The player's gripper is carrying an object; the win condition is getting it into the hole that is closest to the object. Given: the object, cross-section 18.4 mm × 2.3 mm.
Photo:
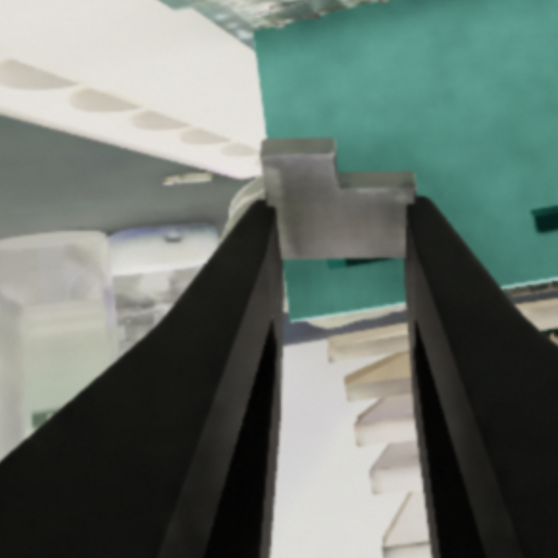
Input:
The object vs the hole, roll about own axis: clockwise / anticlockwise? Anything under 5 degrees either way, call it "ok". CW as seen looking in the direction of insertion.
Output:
ok

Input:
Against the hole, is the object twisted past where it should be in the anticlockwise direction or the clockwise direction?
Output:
clockwise

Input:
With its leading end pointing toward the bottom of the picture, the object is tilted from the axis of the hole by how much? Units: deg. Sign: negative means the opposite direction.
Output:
34

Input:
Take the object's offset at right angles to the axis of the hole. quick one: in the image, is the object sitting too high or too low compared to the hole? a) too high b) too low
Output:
b

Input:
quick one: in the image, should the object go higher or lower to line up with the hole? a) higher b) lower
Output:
a
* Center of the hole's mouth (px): [384, 248]
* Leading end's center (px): [343, 252]
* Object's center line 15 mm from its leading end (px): [339, 174]

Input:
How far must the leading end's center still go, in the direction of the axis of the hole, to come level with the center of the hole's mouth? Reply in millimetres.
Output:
Hard to tell when looking along the axis: roughly 16 to 32 mm. A look from the side would settle it.
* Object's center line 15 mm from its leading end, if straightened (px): [310, 247]
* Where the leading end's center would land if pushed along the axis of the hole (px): [387, 259]
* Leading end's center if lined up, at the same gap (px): [340, 239]
